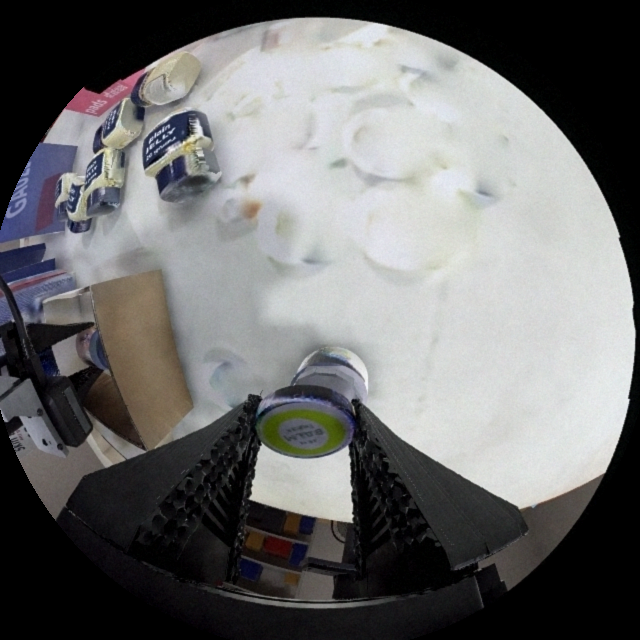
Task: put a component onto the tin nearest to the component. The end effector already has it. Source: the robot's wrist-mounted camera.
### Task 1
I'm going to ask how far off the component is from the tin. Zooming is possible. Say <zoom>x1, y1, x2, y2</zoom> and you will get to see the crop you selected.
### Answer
<zoom>200, 340, 370, 510</zoom>
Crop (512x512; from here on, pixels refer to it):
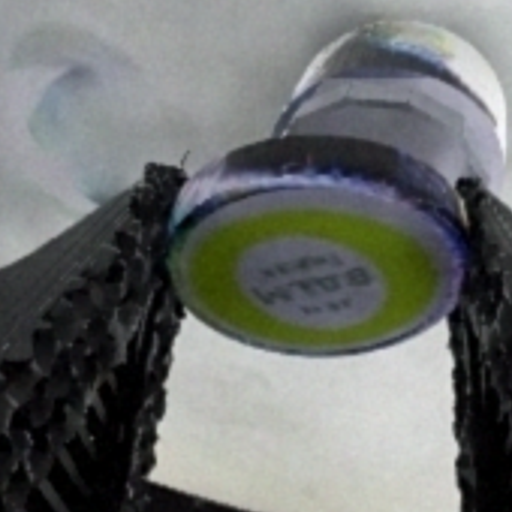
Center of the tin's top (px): (376, 193)
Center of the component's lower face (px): (316, 244)
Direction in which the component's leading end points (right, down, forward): [0.00, -0.42, 0.91]
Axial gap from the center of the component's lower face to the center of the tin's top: 16.8 mm
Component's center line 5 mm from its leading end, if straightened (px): (307, 269)
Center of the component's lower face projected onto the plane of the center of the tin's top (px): (343, 173)

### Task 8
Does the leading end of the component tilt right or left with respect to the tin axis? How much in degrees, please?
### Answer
Left, 12°

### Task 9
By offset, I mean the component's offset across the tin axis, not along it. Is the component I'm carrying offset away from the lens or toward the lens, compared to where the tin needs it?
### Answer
It's offset toward the lens.

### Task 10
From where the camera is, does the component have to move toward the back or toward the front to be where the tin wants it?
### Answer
back

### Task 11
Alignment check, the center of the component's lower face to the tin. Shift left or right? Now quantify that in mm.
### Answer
Right, 6.0 mm

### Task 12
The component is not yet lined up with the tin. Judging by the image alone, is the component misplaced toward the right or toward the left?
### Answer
Toward the left

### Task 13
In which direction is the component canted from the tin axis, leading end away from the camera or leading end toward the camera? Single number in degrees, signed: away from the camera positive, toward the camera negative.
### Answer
-4

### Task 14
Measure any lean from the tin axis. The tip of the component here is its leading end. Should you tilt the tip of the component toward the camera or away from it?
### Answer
away
